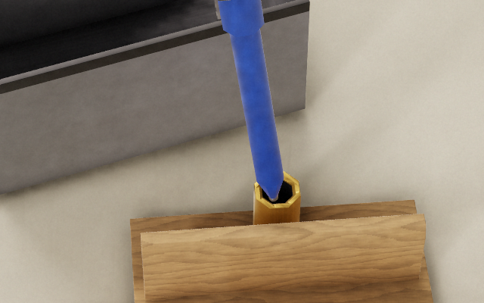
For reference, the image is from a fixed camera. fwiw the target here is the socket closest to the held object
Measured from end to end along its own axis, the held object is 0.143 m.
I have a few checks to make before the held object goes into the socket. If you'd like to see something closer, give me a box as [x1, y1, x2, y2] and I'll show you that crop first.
[230, 140, 350, 260]
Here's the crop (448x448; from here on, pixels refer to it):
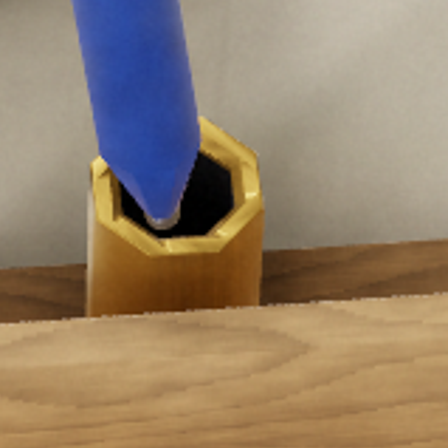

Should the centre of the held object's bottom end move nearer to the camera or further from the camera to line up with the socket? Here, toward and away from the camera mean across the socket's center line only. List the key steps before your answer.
Lower end at (164, 222), socket at (177, 185)
Gap along the axis ≈ 3.0 mm
Pushed straight in, it lands at (163, 239)
Its miss has a component of 54.9 px nearer to the camera
Scale that way ≈ 8.15 px/mm
Offset = 54.9 / 8.15 = 6.7 mm
So: further

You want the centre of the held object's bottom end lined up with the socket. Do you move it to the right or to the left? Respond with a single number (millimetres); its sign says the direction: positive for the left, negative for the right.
-1.2

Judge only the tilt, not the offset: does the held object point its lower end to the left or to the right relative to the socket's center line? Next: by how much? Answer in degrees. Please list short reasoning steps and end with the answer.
Lower end at (164, 222)
20 mm back along its center line: (143, 99)
If it were straight, that would be at (167, 100)
The difference has a component of 24.4 px to the left
At about 10.33 px/mm, that's 24.4 / 10.33 = 2.4 mm
Its upper end leans asin(2.4 / 20) = 7° that way, so its lower end points to the right
So: 7 degrees right

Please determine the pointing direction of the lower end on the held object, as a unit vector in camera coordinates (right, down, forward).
[0.12, 0.61, 0.78]
